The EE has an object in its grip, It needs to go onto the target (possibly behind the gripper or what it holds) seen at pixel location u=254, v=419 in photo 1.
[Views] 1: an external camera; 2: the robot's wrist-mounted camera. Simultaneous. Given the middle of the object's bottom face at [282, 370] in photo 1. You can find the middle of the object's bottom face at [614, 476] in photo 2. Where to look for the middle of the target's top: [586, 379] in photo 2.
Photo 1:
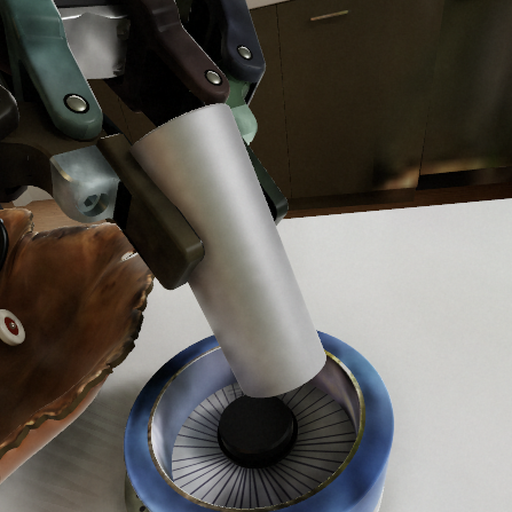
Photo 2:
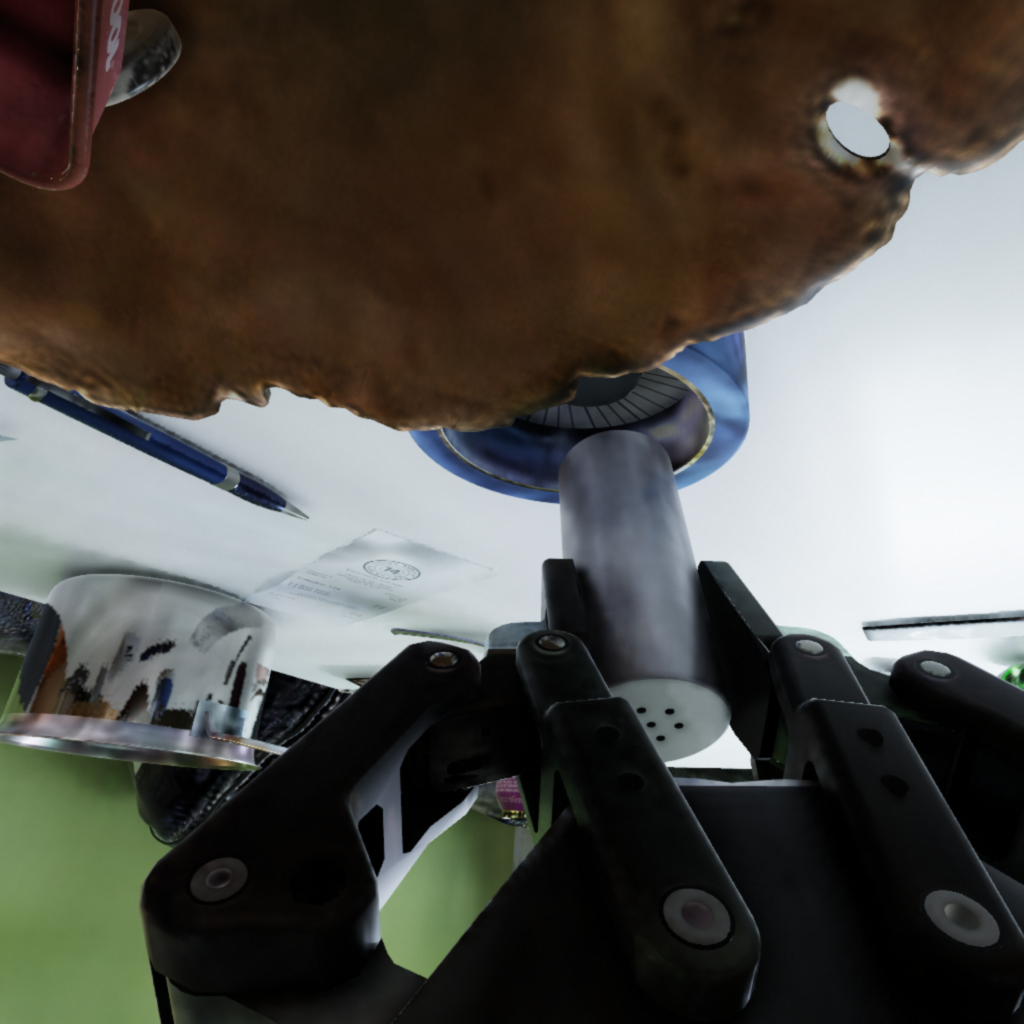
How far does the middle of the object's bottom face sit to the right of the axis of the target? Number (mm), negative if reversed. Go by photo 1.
13.6

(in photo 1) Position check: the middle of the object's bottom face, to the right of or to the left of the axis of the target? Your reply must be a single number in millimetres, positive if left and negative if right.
-13.6

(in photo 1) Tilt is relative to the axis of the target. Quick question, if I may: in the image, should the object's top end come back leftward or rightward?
It should come back 12.9° rightward.

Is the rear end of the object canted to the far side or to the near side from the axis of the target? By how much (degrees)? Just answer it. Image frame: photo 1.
far side, 20.7°
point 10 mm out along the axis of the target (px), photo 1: [250, 403]
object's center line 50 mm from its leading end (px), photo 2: [635, 614]
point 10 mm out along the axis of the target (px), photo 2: [585, 409]
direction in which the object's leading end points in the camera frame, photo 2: [0.02, -0.66, 0.75]
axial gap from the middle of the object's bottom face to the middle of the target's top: 25.0 mm
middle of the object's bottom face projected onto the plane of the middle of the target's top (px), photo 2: [616, 400]
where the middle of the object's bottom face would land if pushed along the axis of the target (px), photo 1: [288, 414]

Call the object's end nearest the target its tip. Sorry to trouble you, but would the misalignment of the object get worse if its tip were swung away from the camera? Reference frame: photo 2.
Yes

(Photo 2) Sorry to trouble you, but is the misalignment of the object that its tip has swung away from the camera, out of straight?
Yes

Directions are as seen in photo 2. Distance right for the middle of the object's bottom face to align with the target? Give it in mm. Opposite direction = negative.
-8.9

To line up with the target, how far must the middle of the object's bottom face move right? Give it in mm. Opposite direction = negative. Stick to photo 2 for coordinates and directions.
-8.9
